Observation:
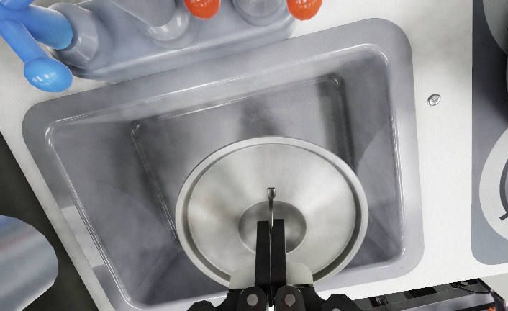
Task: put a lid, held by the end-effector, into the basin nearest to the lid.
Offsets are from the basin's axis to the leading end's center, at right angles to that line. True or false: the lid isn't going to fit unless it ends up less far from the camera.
True
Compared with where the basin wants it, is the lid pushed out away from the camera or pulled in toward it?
Pushed out
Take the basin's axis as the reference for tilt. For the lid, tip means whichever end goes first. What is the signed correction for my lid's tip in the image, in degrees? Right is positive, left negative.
2.4°
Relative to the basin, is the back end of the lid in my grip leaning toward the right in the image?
Yes
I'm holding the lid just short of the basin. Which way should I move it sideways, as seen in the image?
Left.
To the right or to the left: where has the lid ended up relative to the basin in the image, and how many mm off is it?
To the right, 26.7 mm
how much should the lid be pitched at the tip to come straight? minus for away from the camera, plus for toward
-5.8°
